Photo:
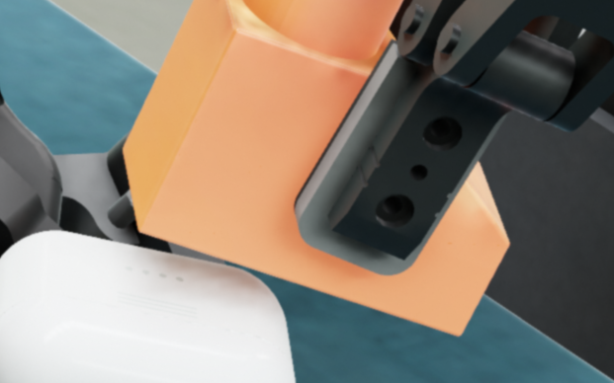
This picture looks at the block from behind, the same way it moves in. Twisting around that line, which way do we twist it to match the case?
Clockwise.
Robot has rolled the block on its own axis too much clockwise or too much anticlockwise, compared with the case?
anticlockwise
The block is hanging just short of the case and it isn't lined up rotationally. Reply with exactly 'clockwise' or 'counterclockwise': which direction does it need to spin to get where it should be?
clockwise
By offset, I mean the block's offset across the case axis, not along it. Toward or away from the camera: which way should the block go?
Toward the camera
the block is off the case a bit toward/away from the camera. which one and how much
away, 18.0 mm
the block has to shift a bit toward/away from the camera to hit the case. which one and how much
toward, 18.0 mm
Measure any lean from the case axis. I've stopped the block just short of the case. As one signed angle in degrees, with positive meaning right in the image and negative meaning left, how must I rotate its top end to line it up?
-8.5°
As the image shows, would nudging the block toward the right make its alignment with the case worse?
Yes
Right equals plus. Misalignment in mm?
19.6 mm
